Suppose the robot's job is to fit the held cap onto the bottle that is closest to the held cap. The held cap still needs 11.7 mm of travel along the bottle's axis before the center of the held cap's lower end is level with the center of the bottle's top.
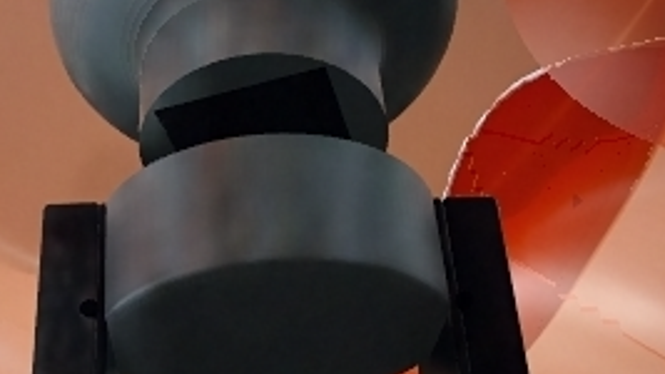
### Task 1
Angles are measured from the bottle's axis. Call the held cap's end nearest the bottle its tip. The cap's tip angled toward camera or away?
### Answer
toward
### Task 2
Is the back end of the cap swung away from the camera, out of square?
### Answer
Yes
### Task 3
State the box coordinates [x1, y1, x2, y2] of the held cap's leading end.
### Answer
[99, 134, 433, 303]
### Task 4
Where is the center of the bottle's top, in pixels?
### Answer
[264, 147]
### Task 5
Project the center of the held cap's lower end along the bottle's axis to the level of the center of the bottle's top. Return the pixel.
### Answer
[261, 156]
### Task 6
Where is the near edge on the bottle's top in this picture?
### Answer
[257, 52]
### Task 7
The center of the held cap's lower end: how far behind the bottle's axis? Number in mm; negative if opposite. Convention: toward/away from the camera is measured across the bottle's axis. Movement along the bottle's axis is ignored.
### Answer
2
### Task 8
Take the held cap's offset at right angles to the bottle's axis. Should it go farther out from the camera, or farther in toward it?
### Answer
Farther in toward the camera, 2 mm.
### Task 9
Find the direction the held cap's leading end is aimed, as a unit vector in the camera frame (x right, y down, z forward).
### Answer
[-0.06, -0.85, 0.52]
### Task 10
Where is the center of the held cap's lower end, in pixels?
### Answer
[267, 229]
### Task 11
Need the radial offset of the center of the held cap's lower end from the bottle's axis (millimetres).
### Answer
2 mm
